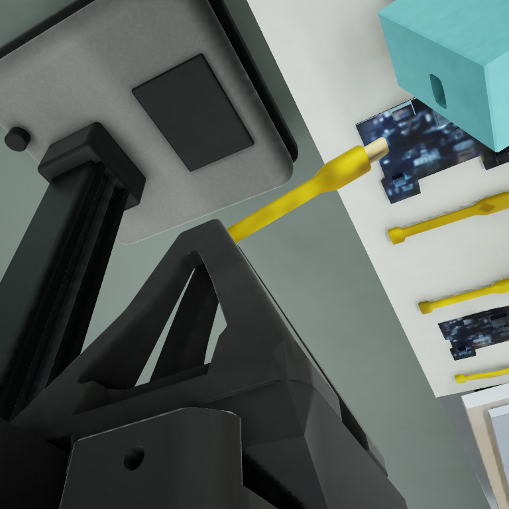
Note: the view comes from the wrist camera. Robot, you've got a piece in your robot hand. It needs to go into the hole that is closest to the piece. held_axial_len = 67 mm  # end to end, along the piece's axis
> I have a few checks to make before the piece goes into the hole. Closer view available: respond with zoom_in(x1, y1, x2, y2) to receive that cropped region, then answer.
zoom_in(239, 0, 509, 270)
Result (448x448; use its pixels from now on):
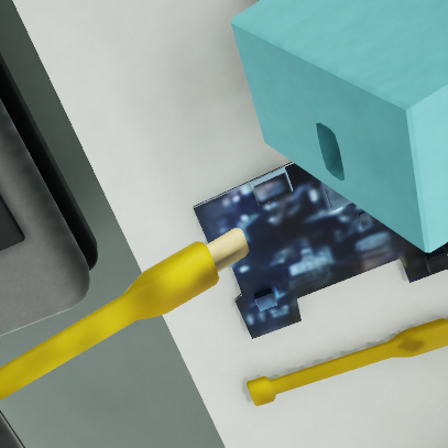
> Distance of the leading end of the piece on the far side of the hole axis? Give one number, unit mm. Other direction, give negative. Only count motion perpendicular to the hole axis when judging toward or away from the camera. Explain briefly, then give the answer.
Leading end at (244, 239), hole at (330, 152)
Gap along the axis ≈ 22.6 mm
Pushed straight in, it lands at (354, 171)
Its miss has a component of 11.2 px towards the camera
Scale that way ≈ 2.28 px/mm
Offset = 11.2 / 2.28 = 4.9 mm
Answer: -4.9
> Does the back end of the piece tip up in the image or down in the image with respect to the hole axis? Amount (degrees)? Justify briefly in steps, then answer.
Leading end at (244, 239)
50 mm back along its center line: (9, 378)
If it were straight, that would be at (11, 383)
The difference has a component of 5.6 px up in the image
At about 5.31 px/mm, that's 5.6 / 5.31 = 1.1 mm
Its back end leans asin(1.1 / 50) = 1° that way, so its leading end points down in the image
Answer: Up, 1°
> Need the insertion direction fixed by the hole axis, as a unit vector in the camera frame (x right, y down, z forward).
[0.85, -0.52, -0.10]
